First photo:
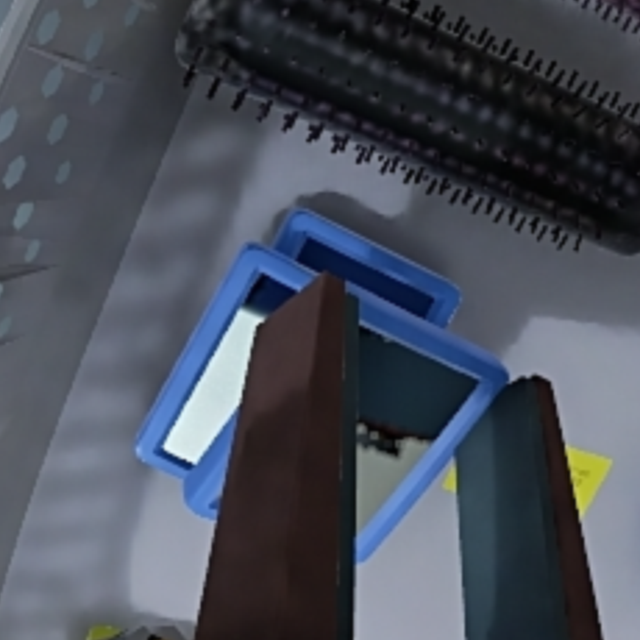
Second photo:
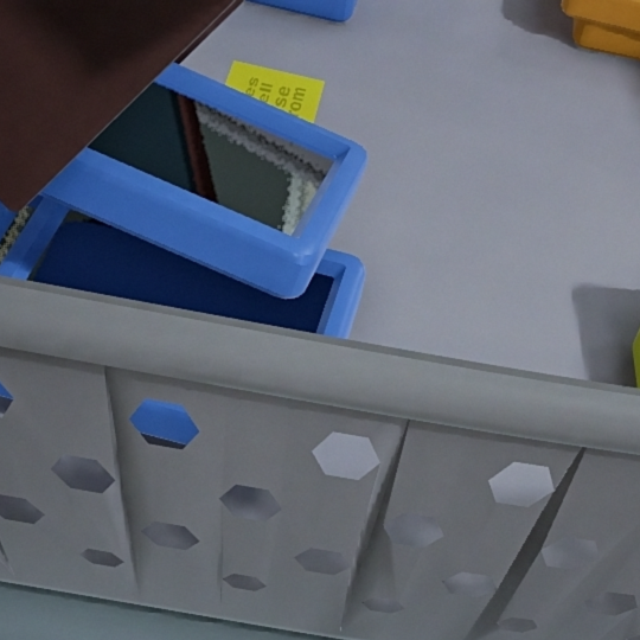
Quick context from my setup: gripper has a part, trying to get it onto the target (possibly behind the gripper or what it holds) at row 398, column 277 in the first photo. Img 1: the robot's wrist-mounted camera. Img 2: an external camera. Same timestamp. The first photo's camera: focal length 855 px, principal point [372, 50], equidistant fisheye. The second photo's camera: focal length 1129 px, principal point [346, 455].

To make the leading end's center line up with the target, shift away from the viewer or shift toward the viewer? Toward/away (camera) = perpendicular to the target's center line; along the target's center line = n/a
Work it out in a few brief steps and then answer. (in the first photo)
The first photo: leading end at [342, 425], target at [277, 398]
The second photo: leading end at [162, 168], target at [170, 298]
Let g be the gap along the axis, d the offset away from the first photo's camera, and s the offset to the right in the first photo
s ≈ 10.1 mm
In the first photo it looks 8.1 mm out along the axis: 0.36 g + 0.93 d - 0.07 s = 8.1
In the second photo it looks 18.4 mm out along the axis: 0.73 g + 0.34 d + 0.59 s = 18.4
Solving: g = 15.4 mm, d = 3.5 mm
=> toward
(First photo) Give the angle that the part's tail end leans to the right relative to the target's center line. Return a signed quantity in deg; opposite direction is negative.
2
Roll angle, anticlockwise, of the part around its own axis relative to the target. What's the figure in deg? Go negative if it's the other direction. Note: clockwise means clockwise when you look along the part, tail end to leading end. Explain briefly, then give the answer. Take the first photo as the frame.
Across its leading end, its midline runs from [268, 520] to [422, 317]
Matched to the target, that would run from [271, 521] to [419, 316]
So it's rolled about 2° clockwise
=> -2
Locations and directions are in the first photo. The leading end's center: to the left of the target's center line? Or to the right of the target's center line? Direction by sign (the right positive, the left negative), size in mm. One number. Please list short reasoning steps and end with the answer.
Leading end at [342, 425], target at [277, 398]
Gap along the axis ≈ 15.3 mm
Pushed straight on, it lands at [330, 398]
Its miss has a component of 49.5 px to the right
Scale that way ≈ 4.9 px/mm
Offset = 49.5 / 4.9 = 10.1 mm
=> 10.1
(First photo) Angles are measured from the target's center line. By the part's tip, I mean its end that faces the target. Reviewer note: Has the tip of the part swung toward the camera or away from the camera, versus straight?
The tip has swung 15° toward the camera.
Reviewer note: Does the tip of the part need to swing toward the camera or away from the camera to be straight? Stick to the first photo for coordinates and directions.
The tip needs to swing 15° away from the camera.
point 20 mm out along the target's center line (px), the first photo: [287, 435]
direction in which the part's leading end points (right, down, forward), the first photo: [-0.29, -0.20, 0.93]
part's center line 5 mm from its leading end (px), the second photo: [170, 137]
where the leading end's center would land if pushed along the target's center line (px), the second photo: [160, 250]
